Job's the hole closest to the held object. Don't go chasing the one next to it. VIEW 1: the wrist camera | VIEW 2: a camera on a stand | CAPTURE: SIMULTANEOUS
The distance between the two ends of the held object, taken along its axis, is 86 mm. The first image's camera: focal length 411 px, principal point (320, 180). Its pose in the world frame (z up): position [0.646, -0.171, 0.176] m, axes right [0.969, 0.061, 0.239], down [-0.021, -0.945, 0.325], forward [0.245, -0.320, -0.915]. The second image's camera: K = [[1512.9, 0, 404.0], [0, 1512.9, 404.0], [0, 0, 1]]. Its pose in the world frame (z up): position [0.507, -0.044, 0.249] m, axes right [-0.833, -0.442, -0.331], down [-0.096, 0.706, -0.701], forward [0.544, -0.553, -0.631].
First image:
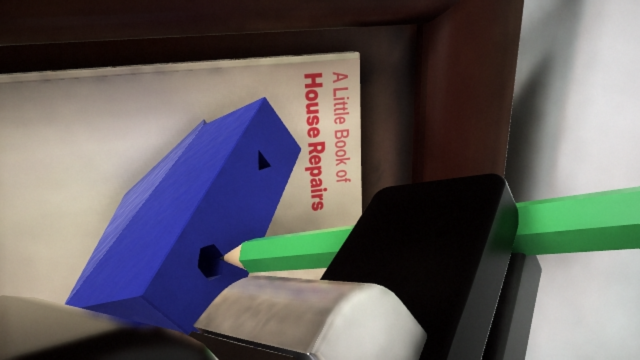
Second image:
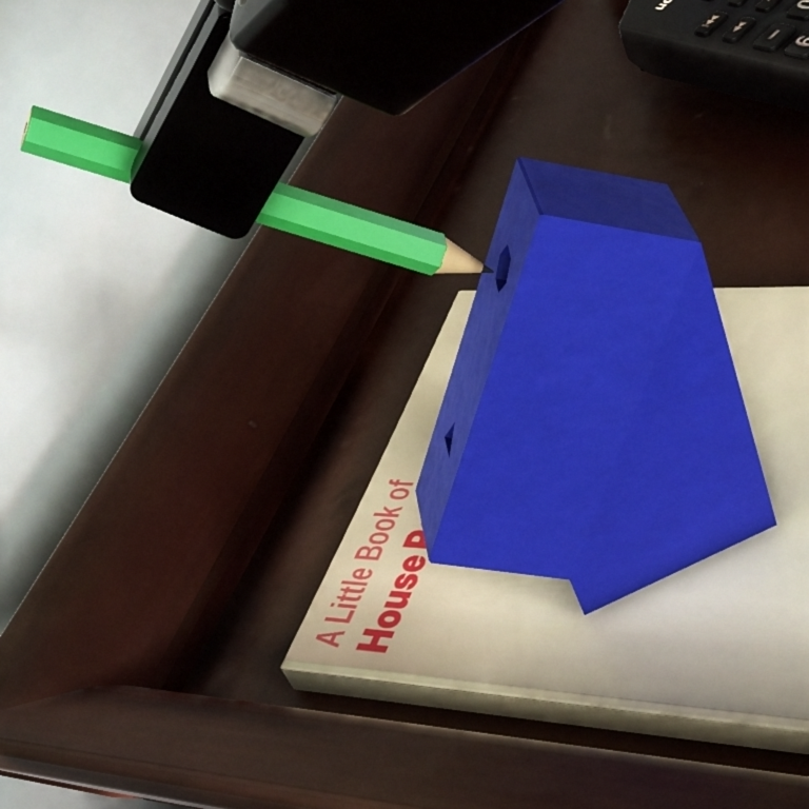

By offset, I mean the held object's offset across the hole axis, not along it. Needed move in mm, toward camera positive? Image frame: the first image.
1.8 mm
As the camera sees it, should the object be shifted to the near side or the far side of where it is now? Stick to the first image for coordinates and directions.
the near side
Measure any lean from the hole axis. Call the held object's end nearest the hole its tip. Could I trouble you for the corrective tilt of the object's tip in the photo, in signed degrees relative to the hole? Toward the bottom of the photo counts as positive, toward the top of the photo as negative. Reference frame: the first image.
+5°
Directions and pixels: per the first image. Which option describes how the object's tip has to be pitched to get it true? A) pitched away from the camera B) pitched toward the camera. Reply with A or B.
B
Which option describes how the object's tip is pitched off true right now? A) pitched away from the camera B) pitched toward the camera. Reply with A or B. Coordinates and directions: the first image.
A
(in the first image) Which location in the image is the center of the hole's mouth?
(211, 261)
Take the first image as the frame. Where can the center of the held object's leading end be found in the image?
(220, 258)
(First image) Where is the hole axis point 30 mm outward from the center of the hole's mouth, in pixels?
(315, 237)
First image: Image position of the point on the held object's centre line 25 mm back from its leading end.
(296, 250)
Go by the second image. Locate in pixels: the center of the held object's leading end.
(493, 271)
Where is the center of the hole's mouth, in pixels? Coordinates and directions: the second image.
(503, 268)
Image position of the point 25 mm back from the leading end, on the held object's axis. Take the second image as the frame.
(367, 233)
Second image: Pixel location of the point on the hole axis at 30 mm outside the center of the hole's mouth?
(342, 241)
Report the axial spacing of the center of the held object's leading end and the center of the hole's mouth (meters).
0.0013
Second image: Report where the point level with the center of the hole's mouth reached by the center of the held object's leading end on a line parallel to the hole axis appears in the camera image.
(499, 273)
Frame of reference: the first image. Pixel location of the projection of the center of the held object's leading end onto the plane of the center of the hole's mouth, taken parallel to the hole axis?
(216, 259)
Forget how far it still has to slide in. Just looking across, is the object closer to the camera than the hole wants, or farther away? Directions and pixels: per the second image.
farther away
